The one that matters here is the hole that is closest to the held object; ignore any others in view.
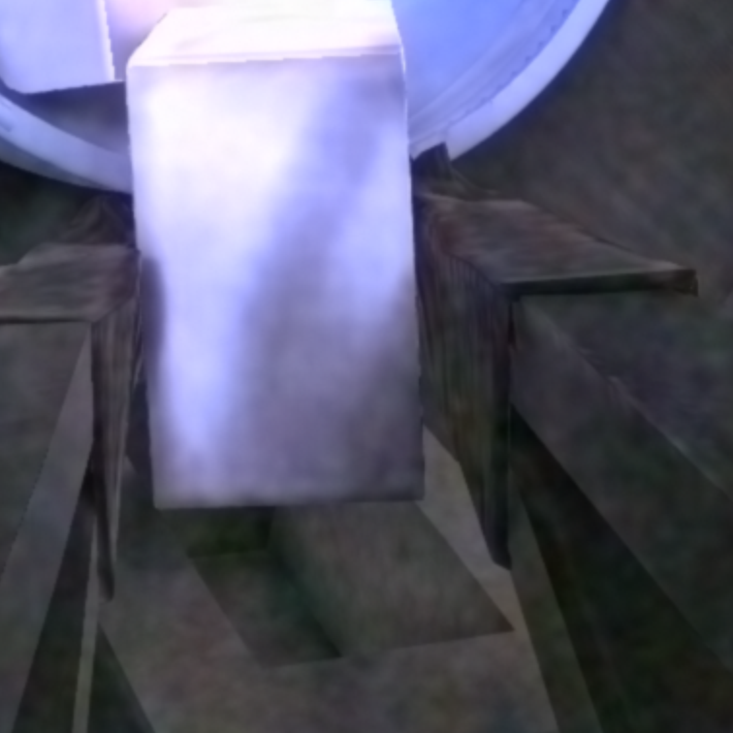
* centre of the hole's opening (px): (285, 499)
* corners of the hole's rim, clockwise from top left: (84, 386), (307, 370), (520, 630), (256, 670)
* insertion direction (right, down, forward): [-0.17, 0.93, 0.32]
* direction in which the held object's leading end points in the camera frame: [0.06, 0.99, 0.12]
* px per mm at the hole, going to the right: 11.0
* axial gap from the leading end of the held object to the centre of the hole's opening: 6 mm
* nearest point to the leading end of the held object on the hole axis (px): (298, 438)
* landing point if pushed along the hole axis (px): (282, 488)
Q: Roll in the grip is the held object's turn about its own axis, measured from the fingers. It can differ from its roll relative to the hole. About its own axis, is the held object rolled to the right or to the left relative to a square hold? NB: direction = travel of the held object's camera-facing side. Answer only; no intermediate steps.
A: left
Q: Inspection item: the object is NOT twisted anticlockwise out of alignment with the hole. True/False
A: True
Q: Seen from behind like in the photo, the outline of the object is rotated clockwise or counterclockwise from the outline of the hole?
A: clockwise
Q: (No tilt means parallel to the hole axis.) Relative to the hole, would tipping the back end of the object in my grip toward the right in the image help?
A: Yes
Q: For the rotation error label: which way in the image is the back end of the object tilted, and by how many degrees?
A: Left, 15°
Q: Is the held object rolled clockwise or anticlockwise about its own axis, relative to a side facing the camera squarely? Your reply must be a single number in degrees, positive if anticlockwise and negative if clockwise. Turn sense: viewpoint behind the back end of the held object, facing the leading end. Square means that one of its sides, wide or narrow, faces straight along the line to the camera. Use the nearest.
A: -3
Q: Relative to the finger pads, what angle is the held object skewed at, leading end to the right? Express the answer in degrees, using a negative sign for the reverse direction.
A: 1
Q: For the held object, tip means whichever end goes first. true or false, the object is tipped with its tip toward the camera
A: true
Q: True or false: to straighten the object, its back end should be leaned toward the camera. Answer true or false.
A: true
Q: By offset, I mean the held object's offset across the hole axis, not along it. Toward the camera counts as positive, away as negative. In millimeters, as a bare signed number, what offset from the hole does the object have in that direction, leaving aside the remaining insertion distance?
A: -2
